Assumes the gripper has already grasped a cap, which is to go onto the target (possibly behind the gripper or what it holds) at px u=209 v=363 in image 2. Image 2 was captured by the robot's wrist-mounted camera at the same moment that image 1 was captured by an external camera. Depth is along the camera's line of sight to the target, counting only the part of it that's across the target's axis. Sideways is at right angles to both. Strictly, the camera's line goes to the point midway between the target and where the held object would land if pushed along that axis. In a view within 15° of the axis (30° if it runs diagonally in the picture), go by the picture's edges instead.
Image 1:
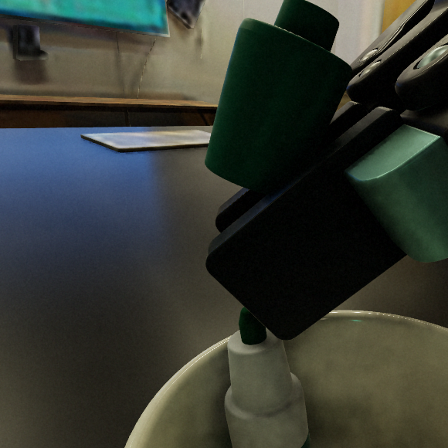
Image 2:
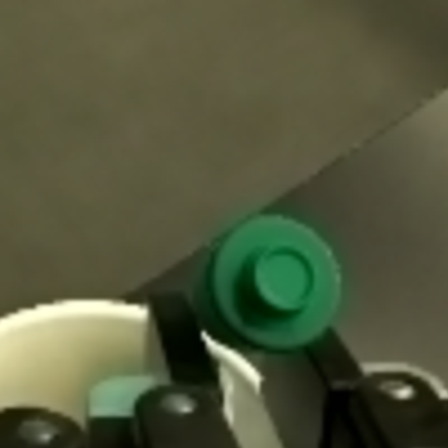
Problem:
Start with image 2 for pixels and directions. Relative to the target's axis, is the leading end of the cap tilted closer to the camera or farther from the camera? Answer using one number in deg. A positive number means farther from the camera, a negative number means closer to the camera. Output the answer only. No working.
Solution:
+17
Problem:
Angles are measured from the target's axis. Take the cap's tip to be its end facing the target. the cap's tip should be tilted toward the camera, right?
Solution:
yes
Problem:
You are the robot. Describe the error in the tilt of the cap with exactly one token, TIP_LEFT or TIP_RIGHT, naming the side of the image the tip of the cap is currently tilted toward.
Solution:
TIP_LEFT
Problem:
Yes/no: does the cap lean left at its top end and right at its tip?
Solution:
no
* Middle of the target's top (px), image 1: (250, 307)
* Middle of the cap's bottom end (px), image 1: (250, 179)
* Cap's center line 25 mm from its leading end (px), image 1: (300, 31)
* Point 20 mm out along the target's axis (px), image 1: (249, 210)
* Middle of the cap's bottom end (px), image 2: (242, 302)
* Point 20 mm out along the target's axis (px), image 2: (226, 315)
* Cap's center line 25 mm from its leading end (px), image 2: (279, 275)
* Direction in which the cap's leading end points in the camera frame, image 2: [-0.03, 0.29, 0.96]
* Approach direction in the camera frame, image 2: [-0.02, 0.58, 0.81]
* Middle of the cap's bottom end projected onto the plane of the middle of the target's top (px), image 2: (219, 364)
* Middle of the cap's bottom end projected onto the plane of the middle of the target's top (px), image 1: (251, 303)
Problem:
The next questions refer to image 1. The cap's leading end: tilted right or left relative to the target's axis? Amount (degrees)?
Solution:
Left, 18°
